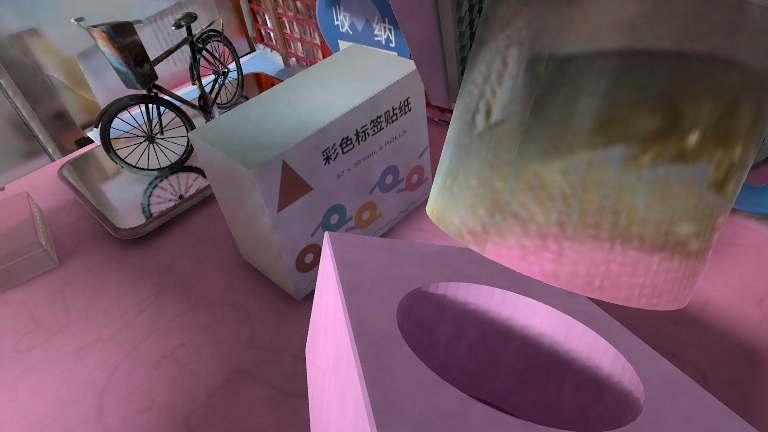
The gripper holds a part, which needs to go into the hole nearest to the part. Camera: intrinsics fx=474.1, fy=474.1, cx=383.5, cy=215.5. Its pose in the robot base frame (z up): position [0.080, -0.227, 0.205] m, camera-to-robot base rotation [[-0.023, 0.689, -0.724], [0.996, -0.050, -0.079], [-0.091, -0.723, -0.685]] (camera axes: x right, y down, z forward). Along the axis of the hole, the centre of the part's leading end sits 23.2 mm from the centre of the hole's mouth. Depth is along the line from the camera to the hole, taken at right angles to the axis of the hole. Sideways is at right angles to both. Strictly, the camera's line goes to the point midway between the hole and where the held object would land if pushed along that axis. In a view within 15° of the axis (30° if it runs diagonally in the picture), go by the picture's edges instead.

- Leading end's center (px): (543, 246)
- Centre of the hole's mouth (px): (512, 338)
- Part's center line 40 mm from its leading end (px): (616, 45)
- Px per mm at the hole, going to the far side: 1.9
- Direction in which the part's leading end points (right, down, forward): [-0.24, 0.93, 0.26]
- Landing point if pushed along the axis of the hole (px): (514, 345)
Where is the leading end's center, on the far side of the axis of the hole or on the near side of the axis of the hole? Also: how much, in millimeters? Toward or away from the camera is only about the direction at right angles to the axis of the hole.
Near side, 3 mm
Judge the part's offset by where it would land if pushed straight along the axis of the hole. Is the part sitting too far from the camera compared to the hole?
No
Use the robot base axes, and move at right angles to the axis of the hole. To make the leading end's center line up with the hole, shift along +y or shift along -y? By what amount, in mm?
0 mm
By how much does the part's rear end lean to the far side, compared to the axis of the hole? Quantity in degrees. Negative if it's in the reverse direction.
1
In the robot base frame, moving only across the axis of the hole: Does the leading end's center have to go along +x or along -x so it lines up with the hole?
-x
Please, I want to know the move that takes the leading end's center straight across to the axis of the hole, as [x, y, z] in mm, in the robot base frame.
[-2.5, 0.1, -1.4]
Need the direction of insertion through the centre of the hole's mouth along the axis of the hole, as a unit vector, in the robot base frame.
[0.46, -0.26, -0.85]
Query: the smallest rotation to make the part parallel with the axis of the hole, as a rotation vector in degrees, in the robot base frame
[3, 0, 2]
